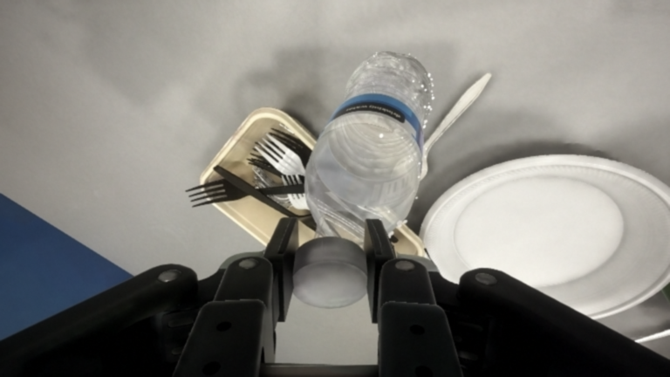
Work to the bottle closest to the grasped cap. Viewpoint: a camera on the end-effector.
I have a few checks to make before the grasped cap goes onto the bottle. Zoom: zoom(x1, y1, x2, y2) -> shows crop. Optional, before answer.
zoom(280, 210, 410, 340)
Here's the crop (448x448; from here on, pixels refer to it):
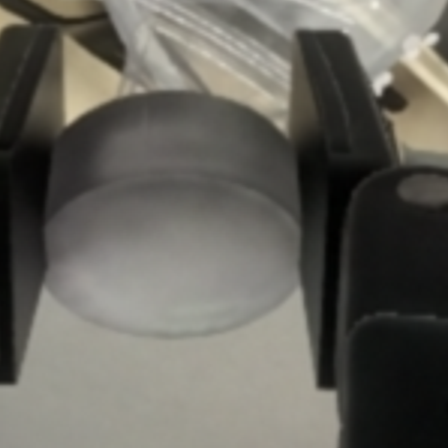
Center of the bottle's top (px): (201, 127)
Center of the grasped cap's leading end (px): (172, 175)
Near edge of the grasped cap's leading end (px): (200, 87)
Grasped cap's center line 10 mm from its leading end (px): (172, 249)
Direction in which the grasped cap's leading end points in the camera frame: [-0.01, -0.62, 0.79]
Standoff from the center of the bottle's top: 9.8 mm
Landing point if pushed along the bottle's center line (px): (192, 115)
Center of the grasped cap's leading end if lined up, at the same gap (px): (181, 187)

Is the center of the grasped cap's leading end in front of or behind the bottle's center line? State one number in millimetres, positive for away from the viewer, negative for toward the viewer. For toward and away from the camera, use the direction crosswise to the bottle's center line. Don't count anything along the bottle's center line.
-1.5

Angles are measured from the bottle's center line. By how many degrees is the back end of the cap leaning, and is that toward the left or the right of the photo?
15°, toward the right.

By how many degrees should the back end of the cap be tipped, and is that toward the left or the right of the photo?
15°, toward the left.
